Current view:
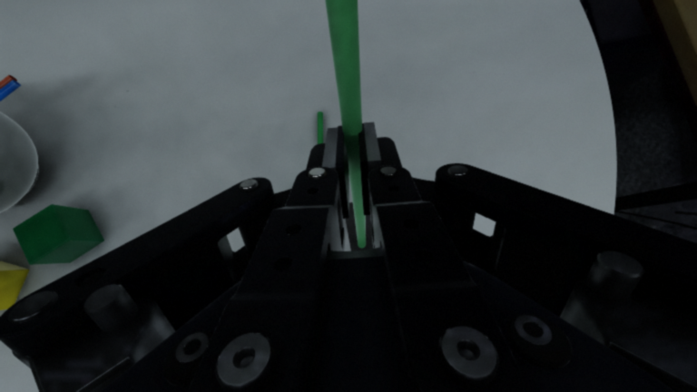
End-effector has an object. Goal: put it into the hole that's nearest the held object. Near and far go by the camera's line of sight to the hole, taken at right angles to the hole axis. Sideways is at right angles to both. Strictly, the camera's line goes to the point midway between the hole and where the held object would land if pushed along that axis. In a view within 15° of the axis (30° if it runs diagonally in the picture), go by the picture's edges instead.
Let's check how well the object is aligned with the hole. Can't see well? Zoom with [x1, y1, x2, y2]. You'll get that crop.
[320, 220, 420, 320]
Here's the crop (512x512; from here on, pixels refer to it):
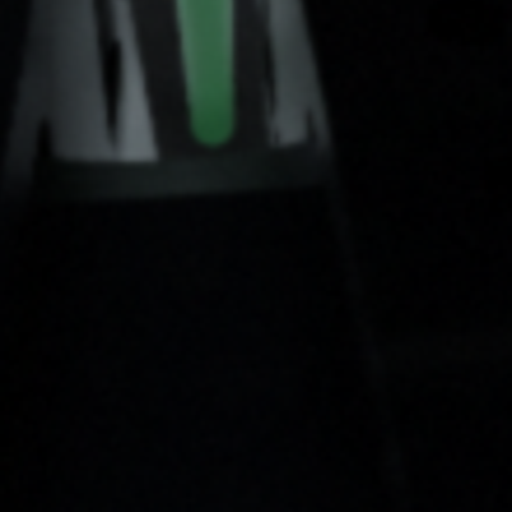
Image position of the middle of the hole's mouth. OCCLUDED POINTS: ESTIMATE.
(211,97)
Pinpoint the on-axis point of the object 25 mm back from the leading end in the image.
(209,88)
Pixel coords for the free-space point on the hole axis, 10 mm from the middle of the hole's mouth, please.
(203,79)
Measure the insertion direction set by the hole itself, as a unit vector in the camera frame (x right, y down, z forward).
[0.19, 0.45, 0.87]
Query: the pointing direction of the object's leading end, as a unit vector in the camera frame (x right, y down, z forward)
[0.06, 0.40, 0.91]
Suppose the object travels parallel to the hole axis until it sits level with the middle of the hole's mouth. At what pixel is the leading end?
(213,127)
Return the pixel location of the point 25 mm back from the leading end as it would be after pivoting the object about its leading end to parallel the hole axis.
(189,81)
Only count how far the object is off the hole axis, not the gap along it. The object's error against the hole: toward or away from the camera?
Toward
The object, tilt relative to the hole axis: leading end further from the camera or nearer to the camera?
further
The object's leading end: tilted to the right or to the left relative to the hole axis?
left
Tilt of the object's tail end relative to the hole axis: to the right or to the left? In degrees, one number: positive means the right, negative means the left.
6
